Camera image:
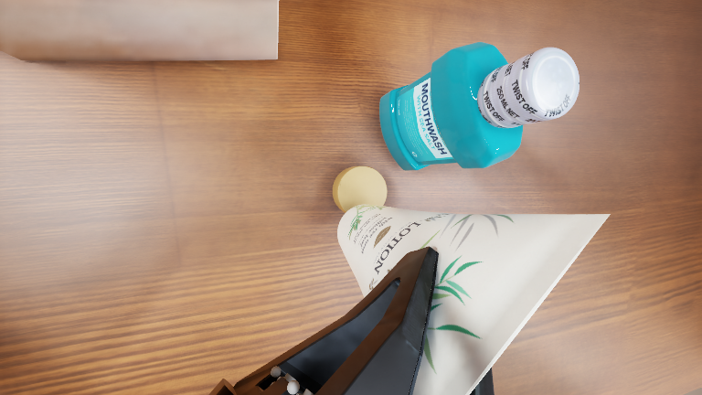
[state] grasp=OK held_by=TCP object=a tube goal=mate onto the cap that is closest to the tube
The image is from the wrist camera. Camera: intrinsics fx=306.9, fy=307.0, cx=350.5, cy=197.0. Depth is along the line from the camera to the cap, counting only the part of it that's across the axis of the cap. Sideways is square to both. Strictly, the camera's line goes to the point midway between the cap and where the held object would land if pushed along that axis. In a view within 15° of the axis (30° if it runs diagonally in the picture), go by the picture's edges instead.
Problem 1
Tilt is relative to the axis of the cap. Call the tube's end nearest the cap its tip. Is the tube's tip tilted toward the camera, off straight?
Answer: No.
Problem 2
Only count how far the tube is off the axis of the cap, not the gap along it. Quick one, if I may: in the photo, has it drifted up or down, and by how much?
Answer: Down, 31.9 mm
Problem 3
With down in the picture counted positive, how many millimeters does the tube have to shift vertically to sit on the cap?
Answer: -31.9 mm
